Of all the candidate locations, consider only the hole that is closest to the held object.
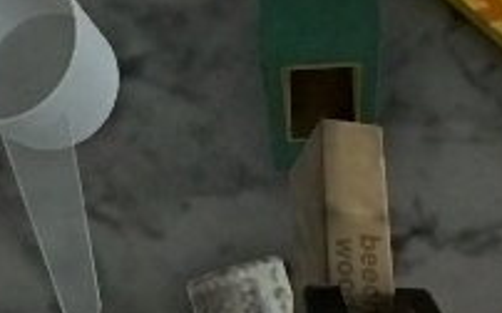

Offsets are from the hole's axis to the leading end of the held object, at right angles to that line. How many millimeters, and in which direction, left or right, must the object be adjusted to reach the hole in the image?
2.3 mm, left
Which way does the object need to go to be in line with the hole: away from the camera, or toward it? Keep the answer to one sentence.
It needs to go away from the camera.
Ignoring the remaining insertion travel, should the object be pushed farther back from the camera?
Yes.
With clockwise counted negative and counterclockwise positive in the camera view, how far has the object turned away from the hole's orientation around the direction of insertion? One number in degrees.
-19.3°
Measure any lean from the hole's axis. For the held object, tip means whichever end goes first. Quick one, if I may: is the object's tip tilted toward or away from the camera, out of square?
Toward
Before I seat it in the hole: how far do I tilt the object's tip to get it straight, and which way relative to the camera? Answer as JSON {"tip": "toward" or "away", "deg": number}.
{"tip": "away", "deg": 3.8}
